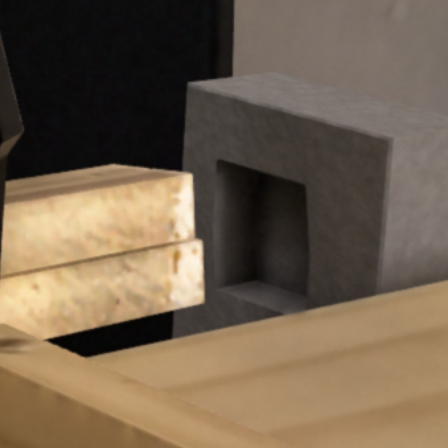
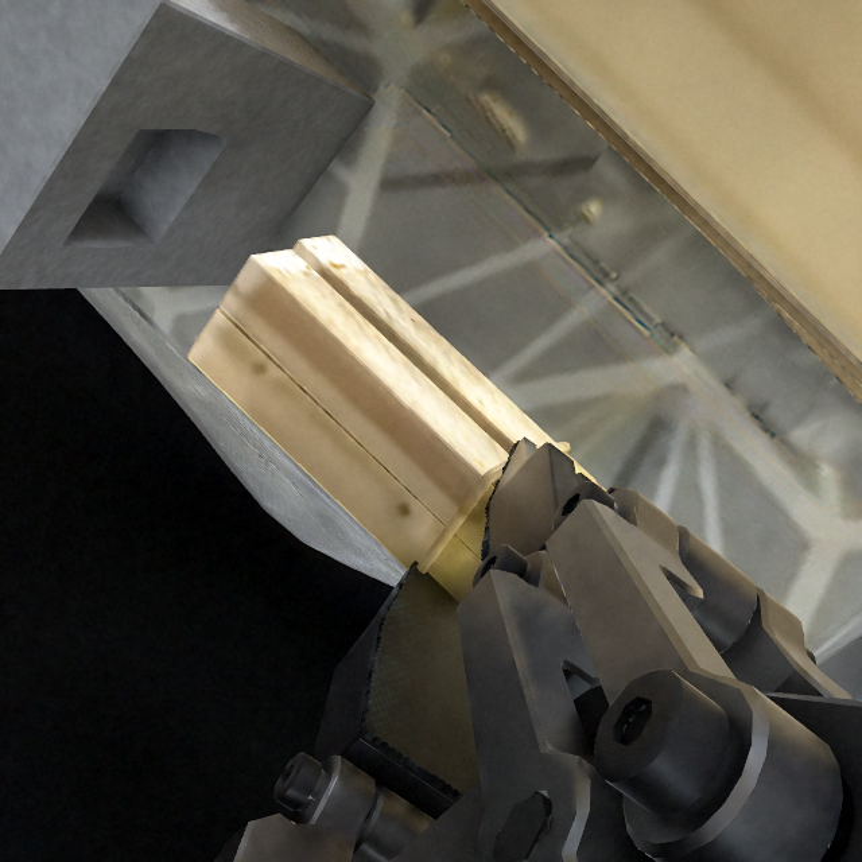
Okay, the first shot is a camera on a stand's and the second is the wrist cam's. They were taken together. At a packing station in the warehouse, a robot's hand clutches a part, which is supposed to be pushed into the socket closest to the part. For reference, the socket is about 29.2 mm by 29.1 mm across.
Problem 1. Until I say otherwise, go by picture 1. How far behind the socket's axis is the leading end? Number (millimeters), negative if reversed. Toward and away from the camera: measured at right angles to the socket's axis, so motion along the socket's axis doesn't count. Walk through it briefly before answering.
Picture 1: leading end at [160, 232], socket at [260, 238]
Picture 2: leading end at [259, 292], socket at [150, 189]
Let g be the gap along the axis, d the offset away from picture 1's camera, and s the offset downward in picture 1
s ≈ -5.4 mm
In picture 1 it looks 19.5 mm out along the axis: 0.71 g + 0.7 d + 0.01 s = 19.5
In picture 2 it looks -0.4 mm across the axis (down is positive): 0.76 d - 0.65 s = -0.4
Solving: g = 32.6 mm, d = -5.1 mm
Final answer: -5.1

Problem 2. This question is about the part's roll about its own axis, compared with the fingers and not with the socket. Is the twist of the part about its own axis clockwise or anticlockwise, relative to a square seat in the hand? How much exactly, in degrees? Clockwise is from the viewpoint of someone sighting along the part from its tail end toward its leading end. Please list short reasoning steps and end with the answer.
Across its leading end, its midline runs from [157, 168] to [162, 294]
Square in the fingers, that would run from [162, 169] to [157, 293]
So it's rolled about 7° anticlockwise
Final answer: 7° anticlockwise

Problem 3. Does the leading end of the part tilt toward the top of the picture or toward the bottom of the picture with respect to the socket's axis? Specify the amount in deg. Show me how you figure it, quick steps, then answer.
Leading end at [160, 232]
30 mm back along its center line: [45, 254]
If it were straight, that would be at [44, 253]
The difference has a component of 0.3 px toward the bottom of the picture
At about 5.24 px/mm, that's 0.3 / 5.24 = 0.1 mm
Its tail end leans asin(0.1 / 30) = 0° that way
Final answer: 0°

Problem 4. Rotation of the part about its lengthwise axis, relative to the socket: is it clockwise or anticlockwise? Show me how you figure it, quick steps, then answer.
Across its leading end, its midline runs from [157, 168] to [162, 294]
Matched to the socket, that would run from [163, 169] to [156, 293]
So it's rolled about 8° anticlockwise
Final answer: Anticlockwise
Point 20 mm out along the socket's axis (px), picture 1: [193, 252]
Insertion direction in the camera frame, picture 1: [0.66, -0.15, 0.74]
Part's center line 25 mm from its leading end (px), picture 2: [358, 385]
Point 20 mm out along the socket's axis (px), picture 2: [222, 258]
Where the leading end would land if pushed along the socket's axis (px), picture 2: [137, 174]
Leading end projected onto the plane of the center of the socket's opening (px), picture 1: [272, 210]

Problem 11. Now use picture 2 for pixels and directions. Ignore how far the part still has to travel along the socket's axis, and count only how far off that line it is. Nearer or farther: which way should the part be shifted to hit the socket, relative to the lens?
Farther

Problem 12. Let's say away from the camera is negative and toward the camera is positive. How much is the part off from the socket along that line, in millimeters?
+7.4 mm
